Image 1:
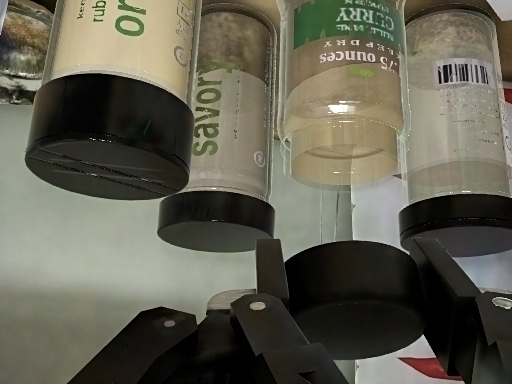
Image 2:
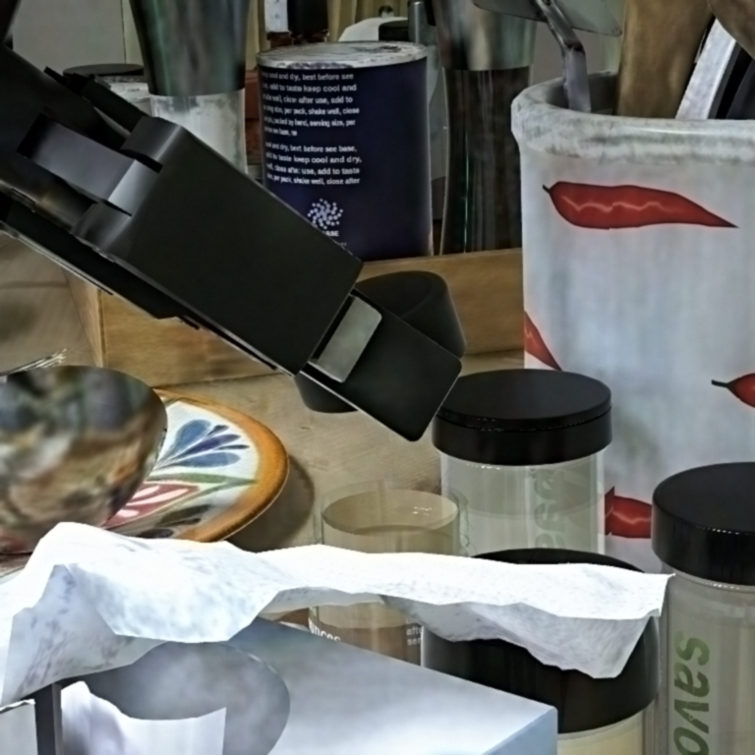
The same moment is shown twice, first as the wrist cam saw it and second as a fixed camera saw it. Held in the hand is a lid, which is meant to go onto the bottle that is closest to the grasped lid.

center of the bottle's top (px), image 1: (343, 172)
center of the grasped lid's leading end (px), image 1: (345, 278)
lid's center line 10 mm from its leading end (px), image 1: (349, 310)
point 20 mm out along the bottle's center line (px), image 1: (344, 234)
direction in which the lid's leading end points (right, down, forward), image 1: [0.00, -0.79, 0.62]
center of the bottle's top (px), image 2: (389, 504)
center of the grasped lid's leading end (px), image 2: (384, 371)
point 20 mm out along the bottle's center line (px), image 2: (386, 424)
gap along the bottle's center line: 33.1 mm
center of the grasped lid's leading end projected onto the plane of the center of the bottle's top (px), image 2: (389, 504)
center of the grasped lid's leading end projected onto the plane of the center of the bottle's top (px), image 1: (343, 172)
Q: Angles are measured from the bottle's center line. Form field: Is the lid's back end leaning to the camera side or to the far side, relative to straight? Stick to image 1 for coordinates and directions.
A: The back end leans 17° to the camera side.
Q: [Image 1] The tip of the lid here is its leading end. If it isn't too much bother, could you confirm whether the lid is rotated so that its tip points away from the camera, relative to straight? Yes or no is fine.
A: Yes
